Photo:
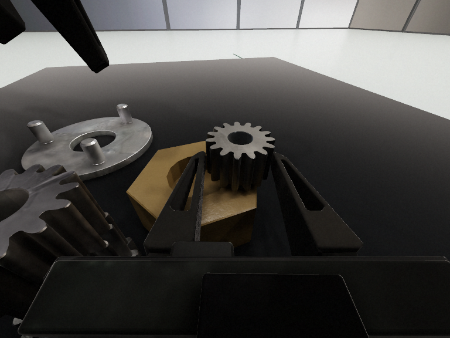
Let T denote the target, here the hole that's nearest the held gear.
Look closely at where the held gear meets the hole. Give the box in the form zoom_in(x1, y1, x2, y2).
zoom_in(150, 80, 360, 290)
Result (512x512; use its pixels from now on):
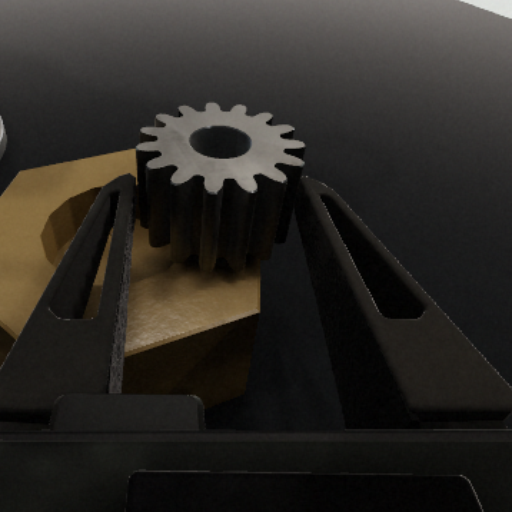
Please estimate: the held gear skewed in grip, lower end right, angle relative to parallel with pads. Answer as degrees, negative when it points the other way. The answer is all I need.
0
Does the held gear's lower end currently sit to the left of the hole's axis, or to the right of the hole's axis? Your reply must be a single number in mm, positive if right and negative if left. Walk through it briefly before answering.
Lower end at (213, 218), hole at (118, 227)
Gap along the axis ≈ 4.7 mm
Pushed straight in, it lands at (213, 230)
Its miss has a component of 94.5 px right
Scale that way ≈ 3.41 px/mm
Offset = 94.5 / 3.41 = 27.7 mm
Answer: 27.7
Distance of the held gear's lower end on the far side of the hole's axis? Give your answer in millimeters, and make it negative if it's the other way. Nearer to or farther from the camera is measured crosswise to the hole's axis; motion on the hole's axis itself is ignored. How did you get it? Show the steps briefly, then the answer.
Lower end at (213, 218), hole at (118, 227)
Gap along the axis ≈ 4.7 mm
Pushed straight in, it lands at (213, 230)
Its miss has a component of 5.4 px to the near side
Scale that way ≈ 2.27 px/mm
Offset = 5.4 / 2.27 = 2.4 mm
Answer: -2.4
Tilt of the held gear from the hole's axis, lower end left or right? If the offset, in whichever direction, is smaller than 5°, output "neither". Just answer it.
neither
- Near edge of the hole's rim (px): (112, 285)
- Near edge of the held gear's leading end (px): (222, 273)
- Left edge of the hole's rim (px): (41, 230)
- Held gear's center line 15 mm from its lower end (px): (217, 175)
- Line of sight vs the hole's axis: 49°
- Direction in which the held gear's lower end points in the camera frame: [-0.02, 0.75, 0.66]
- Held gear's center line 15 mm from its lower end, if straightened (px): (216, 174)
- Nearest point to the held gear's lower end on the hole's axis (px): (116, 215)
